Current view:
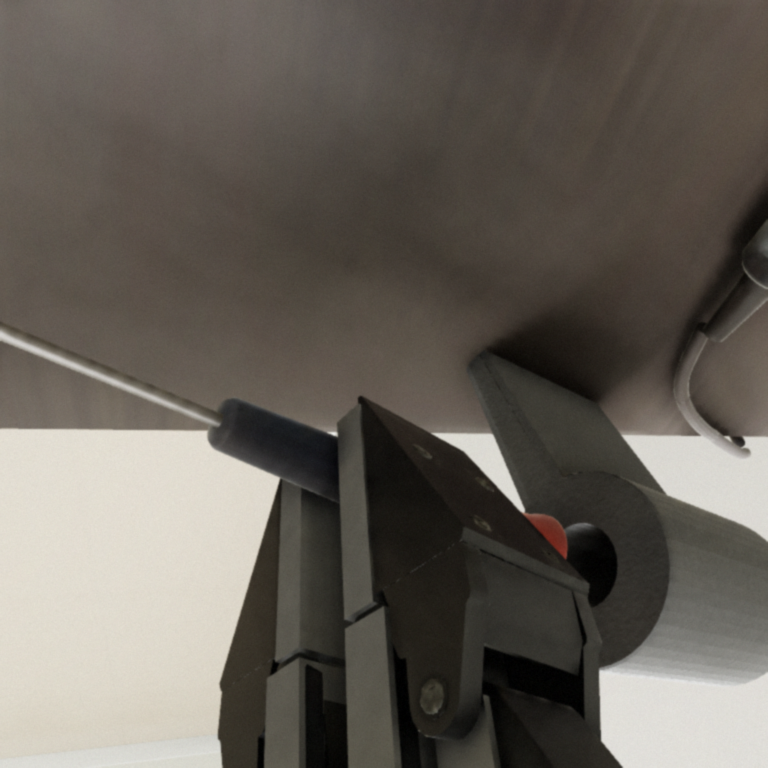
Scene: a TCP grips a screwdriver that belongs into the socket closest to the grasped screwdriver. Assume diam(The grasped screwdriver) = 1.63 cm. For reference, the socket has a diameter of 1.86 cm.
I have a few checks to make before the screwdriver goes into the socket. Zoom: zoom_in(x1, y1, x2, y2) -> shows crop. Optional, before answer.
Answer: zoom_in(450, 470, 630, 650)
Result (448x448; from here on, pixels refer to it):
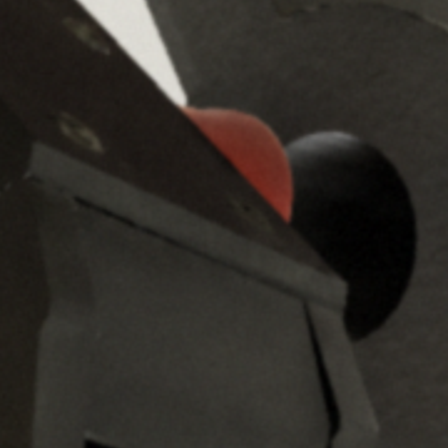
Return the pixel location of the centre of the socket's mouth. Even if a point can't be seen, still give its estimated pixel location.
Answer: (324, 238)
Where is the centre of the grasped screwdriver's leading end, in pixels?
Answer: (219, 203)
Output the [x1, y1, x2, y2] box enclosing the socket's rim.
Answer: [240, 132, 416, 347]
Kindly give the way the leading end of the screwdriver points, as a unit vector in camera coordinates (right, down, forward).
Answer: [0.75, 0.39, 0.54]
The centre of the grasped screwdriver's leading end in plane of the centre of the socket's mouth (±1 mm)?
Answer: no
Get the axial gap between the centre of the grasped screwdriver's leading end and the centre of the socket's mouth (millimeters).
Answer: 8 mm
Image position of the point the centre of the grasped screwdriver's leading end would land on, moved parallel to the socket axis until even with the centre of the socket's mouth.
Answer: (276, 217)
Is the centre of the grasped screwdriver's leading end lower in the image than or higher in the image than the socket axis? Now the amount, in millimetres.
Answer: higher, 1 mm
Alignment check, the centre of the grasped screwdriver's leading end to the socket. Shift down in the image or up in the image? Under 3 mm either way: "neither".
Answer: neither
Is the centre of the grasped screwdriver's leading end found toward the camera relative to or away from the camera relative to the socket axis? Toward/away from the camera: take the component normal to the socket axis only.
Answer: away
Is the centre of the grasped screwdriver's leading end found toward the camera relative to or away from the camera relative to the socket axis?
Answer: away
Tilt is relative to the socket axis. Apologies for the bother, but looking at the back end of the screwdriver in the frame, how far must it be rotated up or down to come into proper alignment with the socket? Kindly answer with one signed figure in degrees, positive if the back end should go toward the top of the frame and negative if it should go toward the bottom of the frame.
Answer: -5°
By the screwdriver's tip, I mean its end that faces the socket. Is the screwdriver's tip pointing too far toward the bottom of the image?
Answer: Yes
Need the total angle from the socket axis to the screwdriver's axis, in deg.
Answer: 5°
